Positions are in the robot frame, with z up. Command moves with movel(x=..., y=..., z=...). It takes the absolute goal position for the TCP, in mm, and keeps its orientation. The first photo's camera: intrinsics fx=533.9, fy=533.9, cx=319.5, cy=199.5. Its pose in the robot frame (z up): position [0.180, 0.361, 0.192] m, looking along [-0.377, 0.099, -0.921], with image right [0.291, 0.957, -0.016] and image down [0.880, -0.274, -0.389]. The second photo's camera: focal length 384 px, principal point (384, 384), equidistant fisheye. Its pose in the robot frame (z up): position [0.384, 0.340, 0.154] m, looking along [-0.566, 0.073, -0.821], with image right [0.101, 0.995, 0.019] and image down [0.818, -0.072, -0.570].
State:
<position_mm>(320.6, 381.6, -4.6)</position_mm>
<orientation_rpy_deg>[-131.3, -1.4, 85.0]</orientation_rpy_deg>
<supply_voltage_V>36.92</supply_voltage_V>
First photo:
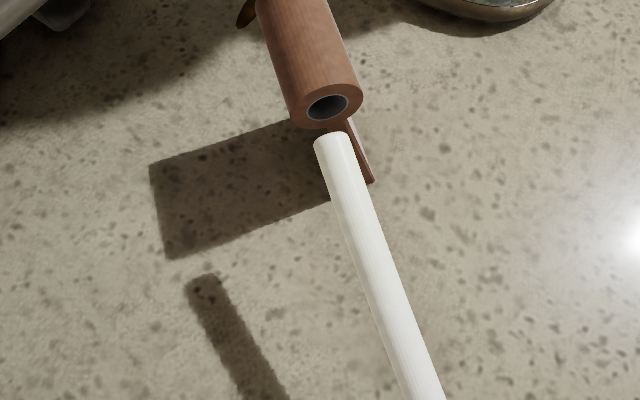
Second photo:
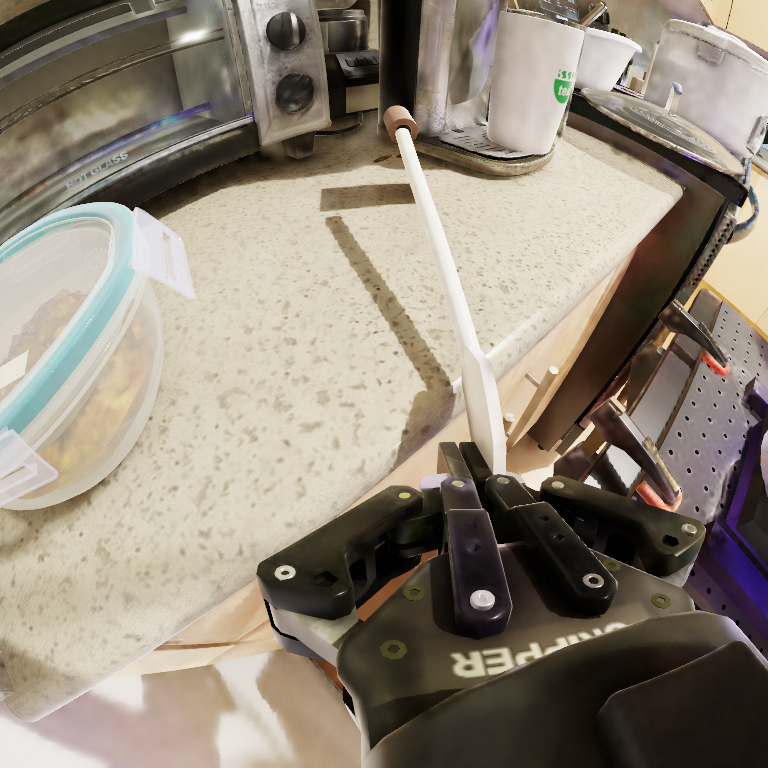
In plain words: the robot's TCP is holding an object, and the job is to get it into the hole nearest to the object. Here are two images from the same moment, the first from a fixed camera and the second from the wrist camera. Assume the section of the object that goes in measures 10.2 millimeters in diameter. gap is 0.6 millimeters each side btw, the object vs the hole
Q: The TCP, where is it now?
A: (320.6, 381.6, -4.6)
